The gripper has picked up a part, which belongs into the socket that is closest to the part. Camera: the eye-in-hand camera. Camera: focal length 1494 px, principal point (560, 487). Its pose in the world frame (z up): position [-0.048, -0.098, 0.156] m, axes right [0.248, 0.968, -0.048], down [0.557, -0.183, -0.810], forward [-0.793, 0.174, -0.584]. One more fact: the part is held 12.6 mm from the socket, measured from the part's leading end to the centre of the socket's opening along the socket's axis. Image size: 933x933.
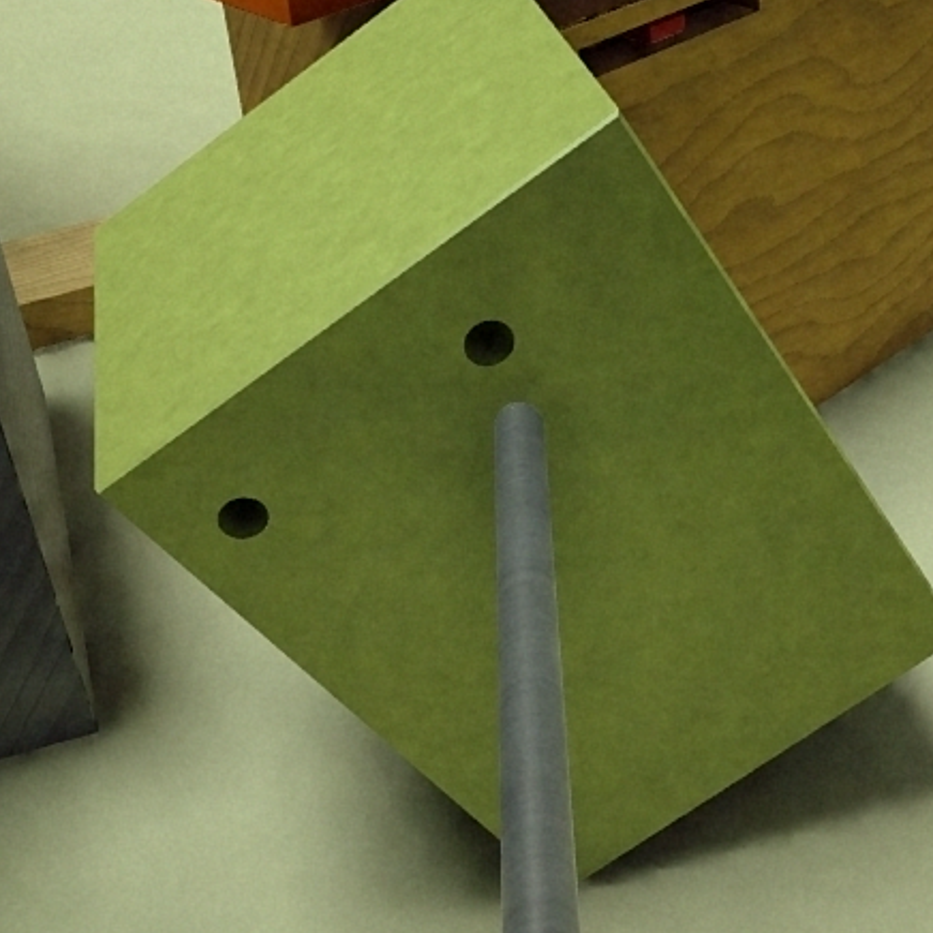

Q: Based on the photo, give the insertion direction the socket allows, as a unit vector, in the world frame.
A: [-1.00, 0.00, 0.00]

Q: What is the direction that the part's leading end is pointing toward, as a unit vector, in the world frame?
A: [-0.98, 0.20, -0.06]

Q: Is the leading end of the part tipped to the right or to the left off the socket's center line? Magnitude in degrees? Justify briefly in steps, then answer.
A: Leading end at (518, 414)
50 mm back along its center line: (536, 811)
If it were straight, that would be at (696, 823)
The difference has a component of 140.1 px to the left
At about 16.02 px/mm, that's 140.1 / 16.02 = 8.7 mm
Its rear end leans asin(8.7 / 50) = 10° that way, so its leading end points to the right
So: right, 10°

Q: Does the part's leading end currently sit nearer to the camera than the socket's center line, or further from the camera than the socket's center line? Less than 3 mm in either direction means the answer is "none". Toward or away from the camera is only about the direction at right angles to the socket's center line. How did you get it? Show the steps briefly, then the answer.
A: Leading end at (518, 414), socket at (489, 343)
Gap along the axis ≈ 12.6 mm
Pushed straight in, it lands at (489, 347)
Its miss has a component of 3.3 px further from the camera
Scale that way ≈ 8.89 px/mm
Offset = 3.3 / 8.89 = 0.4 mm
So: none

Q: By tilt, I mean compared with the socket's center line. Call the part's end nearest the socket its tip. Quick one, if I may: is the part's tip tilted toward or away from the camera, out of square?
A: Away
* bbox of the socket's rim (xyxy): [463, 320, 514, 366]
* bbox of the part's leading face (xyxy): [495, 394, 541, 434]
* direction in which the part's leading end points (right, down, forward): [-0.05, -0.53, 0.85]
